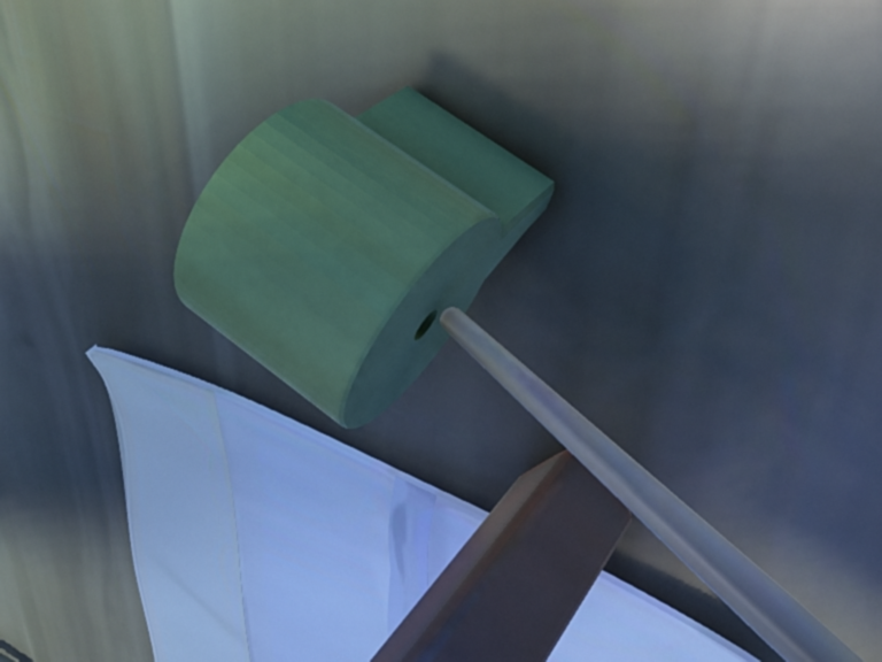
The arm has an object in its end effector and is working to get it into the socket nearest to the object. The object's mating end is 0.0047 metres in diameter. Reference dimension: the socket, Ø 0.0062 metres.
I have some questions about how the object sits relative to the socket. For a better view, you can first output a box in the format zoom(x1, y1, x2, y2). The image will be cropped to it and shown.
zoom(390, 210, 600, 420)
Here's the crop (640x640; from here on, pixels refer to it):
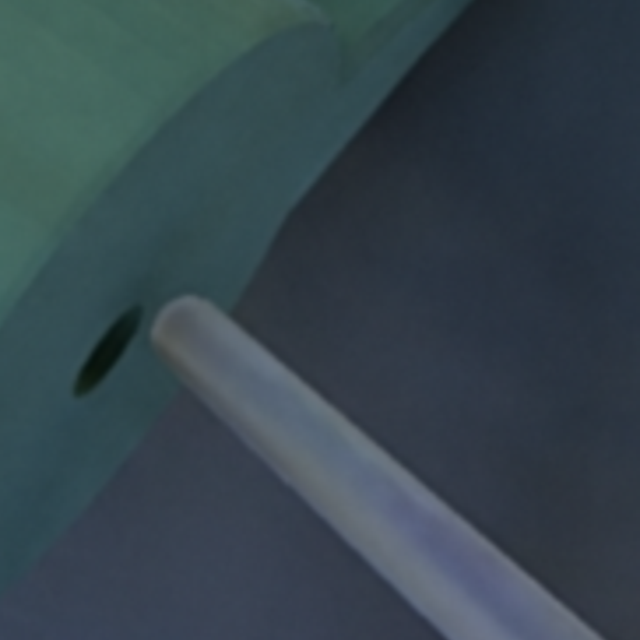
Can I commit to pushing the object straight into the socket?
Not yet. Tilt the object's rear end 7° toward the top of the picture and 8° away from the viewer, pivoting on its leading end. Shift the object 3 mm toward the bottom of the picture and 2 mm away from the viewer. Then slide it straight in.
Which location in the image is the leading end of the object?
[164, 312]
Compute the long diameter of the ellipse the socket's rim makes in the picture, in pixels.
116
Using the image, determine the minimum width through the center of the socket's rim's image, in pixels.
27
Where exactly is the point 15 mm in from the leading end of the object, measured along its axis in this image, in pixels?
[366, 496]
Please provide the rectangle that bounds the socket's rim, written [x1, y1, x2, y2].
[72, 303, 143, 398]
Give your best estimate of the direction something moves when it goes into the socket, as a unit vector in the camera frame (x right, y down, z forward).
[-0.79, -0.57, 0.21]
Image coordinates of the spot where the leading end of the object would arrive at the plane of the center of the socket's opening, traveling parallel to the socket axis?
[139, 293]
